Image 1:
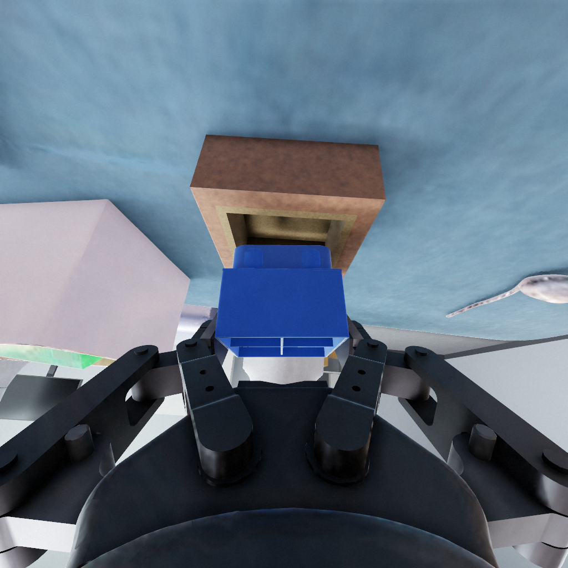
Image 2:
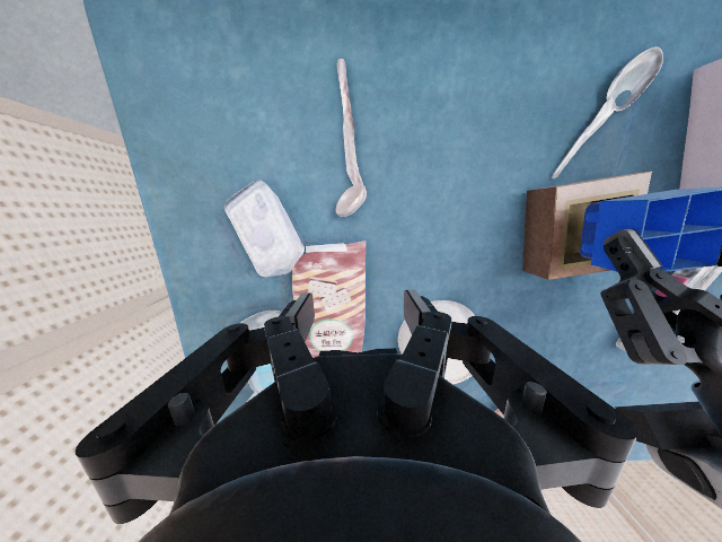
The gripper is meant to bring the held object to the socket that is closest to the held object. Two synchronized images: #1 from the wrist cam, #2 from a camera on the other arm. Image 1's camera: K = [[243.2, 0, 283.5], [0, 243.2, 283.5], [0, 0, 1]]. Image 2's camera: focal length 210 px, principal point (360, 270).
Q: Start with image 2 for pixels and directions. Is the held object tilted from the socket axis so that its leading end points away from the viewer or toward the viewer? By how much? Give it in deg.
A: away, 3.9°

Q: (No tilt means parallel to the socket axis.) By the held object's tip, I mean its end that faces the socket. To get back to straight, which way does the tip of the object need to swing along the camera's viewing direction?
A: Toward the camera

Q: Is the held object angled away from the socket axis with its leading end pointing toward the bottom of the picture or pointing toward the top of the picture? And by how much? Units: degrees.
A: up, 1.2°
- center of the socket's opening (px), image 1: (284, 249)
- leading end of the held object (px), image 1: (282, 268)
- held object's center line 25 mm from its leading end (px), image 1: (282, 303)
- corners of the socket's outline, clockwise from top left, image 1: (226, 212), (345, 220), (325, 274), (242, 269)
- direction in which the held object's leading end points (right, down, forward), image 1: [0.00, -0.91, 0.42]
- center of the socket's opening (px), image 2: (597, 231)
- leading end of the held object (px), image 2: (611, 227)
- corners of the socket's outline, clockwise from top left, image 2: (569, 204), (633, 194), (622, 255), (563, 264)
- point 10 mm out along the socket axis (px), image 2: (607, 231)
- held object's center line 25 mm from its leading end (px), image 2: (640, 230)
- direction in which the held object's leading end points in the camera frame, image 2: [0.06, -0.29, 0.96]
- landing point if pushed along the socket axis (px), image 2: (598, 227)
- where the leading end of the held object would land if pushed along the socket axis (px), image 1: (283, 252)
